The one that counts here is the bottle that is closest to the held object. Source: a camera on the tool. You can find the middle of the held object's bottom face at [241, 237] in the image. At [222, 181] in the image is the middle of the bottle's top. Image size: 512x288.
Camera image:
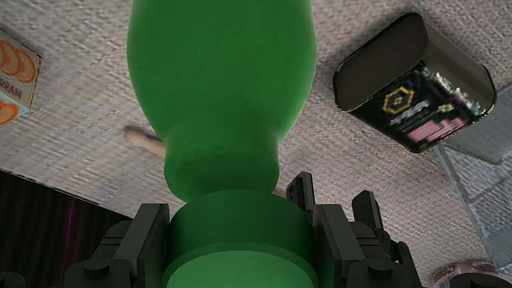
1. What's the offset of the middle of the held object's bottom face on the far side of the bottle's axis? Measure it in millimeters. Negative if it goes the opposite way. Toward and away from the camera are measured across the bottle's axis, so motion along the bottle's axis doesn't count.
0.1
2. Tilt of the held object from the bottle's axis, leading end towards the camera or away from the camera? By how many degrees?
Away, 9 degrees
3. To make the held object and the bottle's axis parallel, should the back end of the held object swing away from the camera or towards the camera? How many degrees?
Away, 9 degrees
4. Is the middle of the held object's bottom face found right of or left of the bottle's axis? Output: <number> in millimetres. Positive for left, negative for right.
-5.4
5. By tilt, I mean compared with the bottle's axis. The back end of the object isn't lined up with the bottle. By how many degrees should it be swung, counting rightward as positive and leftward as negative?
+2°
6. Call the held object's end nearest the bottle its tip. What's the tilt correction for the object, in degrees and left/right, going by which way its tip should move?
2° left
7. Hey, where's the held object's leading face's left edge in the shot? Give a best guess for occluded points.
[167, 236]
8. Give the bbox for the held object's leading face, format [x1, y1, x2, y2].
[167, 189, 314, 278]
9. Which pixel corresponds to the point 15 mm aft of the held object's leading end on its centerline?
[240, 285]
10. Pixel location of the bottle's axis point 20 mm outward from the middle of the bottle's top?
[221, 242]
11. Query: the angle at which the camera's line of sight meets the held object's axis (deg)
53 degrees
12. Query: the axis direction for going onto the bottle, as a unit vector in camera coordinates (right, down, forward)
[-0.03, -0.80, 0.60]
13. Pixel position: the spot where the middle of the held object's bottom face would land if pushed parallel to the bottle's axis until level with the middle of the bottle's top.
[240, 181]
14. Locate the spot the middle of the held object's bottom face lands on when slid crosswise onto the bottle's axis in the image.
[221, 237]
